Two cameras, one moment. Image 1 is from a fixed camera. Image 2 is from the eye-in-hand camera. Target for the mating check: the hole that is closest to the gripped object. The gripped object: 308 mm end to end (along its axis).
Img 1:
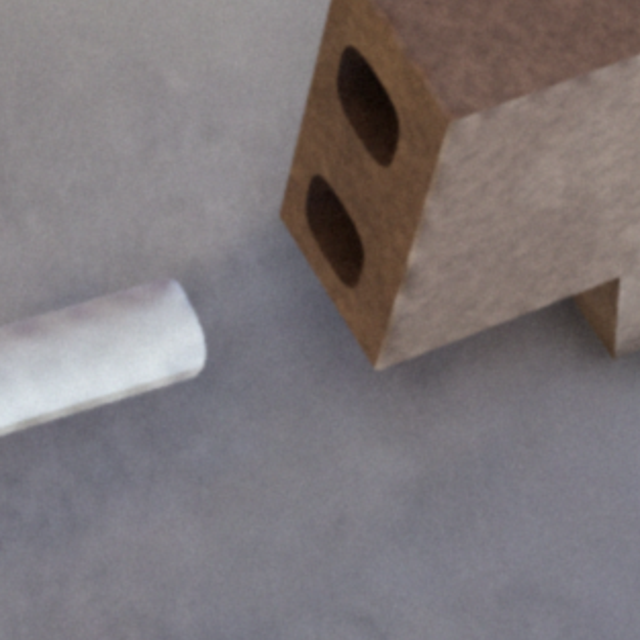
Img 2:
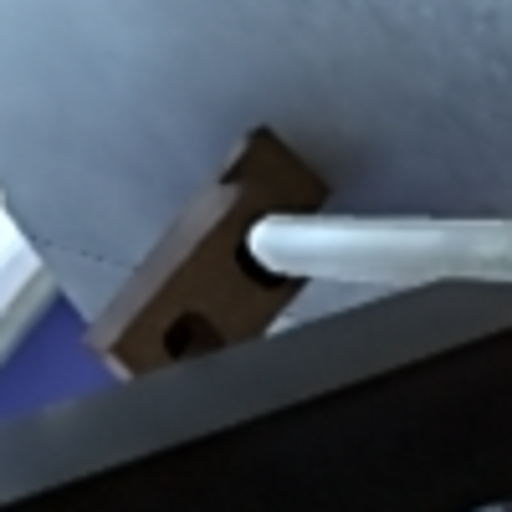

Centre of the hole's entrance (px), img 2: (266, 258)
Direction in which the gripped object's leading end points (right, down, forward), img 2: [-0.57, 0.02, 0.82]
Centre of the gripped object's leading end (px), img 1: (190, 323)

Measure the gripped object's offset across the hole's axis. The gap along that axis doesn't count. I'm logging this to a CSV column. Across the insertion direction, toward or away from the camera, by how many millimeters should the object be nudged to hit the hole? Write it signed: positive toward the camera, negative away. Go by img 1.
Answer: -4.0

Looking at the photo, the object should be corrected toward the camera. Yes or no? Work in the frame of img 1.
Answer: No
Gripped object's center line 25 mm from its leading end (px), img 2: (327, 244)

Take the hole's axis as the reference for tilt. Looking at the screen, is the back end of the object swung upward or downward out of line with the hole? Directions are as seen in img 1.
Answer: upward

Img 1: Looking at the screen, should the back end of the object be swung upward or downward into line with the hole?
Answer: downward
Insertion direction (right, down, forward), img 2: [-0.48, 0.04, 0.88]

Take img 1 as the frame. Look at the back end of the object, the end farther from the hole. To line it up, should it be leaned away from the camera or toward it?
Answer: Toward it

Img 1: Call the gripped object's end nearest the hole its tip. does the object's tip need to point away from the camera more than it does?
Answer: yes
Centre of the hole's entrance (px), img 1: (334, 231)
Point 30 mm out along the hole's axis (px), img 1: (101, 317)
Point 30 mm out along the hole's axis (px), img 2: (311, 258)
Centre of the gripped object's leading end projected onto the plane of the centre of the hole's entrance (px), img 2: (243, 246)

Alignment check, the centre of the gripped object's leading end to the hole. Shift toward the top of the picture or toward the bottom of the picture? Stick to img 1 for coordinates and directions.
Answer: Up
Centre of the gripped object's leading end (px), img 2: (273, 244)
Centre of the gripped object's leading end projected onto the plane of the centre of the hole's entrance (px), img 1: (359, 261)
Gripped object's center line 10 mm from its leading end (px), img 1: (107, 350)
